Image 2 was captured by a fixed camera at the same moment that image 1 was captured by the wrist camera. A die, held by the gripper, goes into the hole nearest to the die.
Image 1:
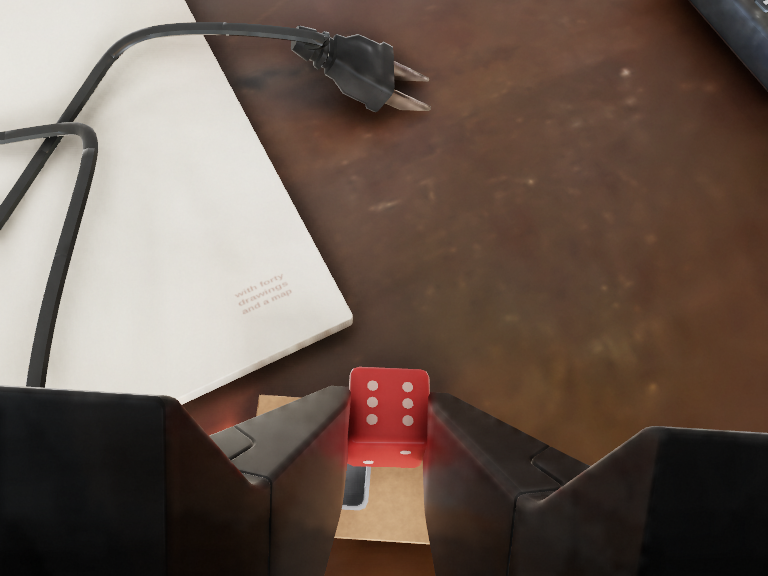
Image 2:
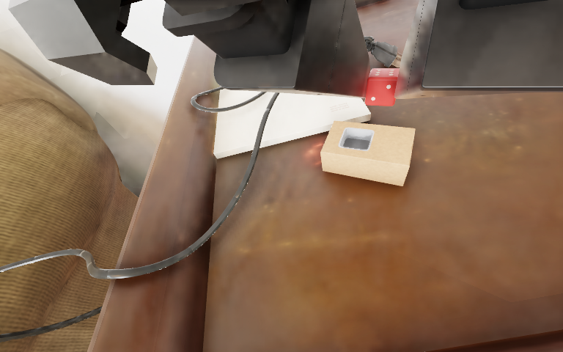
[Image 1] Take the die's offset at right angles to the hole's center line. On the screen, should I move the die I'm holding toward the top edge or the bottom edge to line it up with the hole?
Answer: bottom

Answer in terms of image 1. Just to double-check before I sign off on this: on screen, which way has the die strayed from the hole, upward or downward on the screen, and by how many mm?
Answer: Upward, 3.6 mm

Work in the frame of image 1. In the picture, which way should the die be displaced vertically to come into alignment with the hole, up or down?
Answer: Down

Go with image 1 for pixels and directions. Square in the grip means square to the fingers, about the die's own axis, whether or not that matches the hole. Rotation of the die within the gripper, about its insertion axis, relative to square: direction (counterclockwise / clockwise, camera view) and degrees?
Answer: counterclockwise, 2°

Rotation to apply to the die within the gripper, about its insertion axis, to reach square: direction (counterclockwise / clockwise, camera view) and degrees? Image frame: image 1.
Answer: clockwise, 2°

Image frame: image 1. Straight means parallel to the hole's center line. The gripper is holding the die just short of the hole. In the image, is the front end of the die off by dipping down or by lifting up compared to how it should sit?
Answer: down

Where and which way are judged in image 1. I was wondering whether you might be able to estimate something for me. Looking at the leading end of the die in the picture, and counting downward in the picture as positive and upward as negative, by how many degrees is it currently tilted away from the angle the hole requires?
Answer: +11°

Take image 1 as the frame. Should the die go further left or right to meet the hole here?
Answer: left

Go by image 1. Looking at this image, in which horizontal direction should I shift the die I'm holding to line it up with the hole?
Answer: To the left.

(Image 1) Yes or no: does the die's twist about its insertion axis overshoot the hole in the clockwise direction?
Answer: No
